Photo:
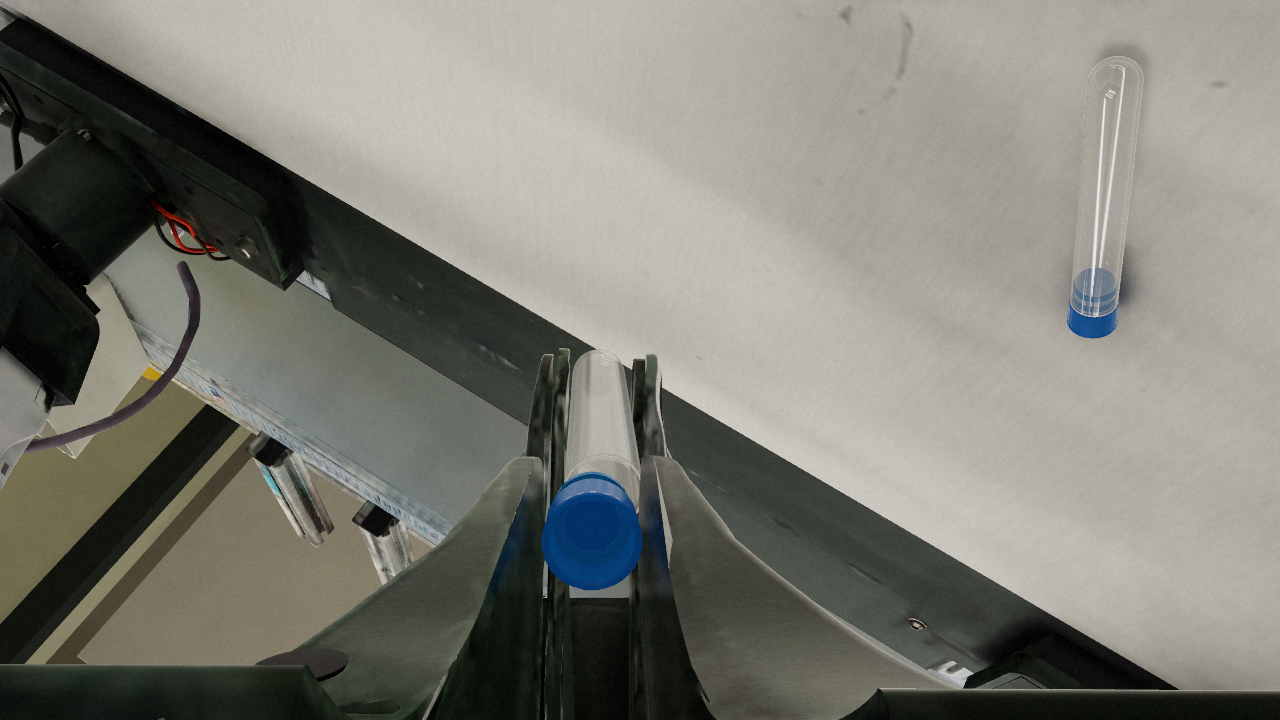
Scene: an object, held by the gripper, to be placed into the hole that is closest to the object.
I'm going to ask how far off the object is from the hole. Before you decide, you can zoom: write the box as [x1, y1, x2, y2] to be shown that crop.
[480, 440, 670, 630]
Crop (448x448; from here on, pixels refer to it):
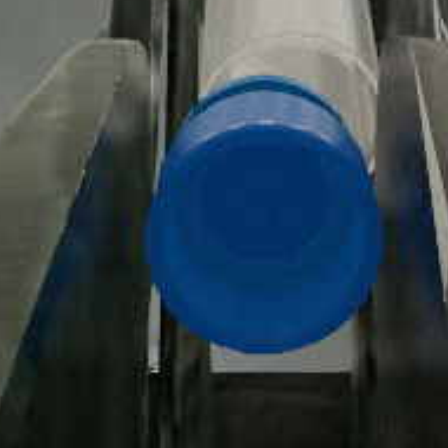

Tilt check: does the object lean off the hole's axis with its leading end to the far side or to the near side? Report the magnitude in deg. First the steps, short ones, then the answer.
If it were straight, the object would be seen about 22° from end-on
It's seen about 16° from end-on
Its back end leans 22 - 16 = 6° to the near side, so its leading end points to the far side
Answer: Far side, 6 deg

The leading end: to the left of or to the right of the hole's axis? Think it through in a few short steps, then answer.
Leading end at (264,156), hole at (292,124)
Gap along the axis ≈ 4.6 mm
Pushed straight in, it lands at (263,128)
Its miss has a component of 28.8 px left
Scale that way ≈ 15.88 px/mm
Offset = 28.8 / 15.88 = 1.8 mm
Answer: Left

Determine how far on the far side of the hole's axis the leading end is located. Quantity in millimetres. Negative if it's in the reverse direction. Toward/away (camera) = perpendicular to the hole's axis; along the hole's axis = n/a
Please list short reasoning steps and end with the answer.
Leading end at (264,156), hole at (292,124)
Gap along the axis ≈ 4.6 mm
Pushed straight in, it lands at (263,128)
Its miss has a component of 3.8 px to the far side
Scale that way ≈ 14.95 px/mm
Offset = 3.8 / 14.95 = 0.3 mm
Answer: +0.3

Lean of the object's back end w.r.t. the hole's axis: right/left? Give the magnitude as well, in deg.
0 deg
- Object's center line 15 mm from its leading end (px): (264,231)
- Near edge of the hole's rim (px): (290,37)
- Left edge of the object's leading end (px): (174,159)
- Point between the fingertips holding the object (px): (271,14)
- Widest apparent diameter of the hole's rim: 180 px
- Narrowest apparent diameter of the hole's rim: 169 px
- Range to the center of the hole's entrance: 15.0 cm
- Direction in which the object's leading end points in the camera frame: [-0.05, -0.13, 0.99]
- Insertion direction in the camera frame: [-0.05, -0.23, 0.97]
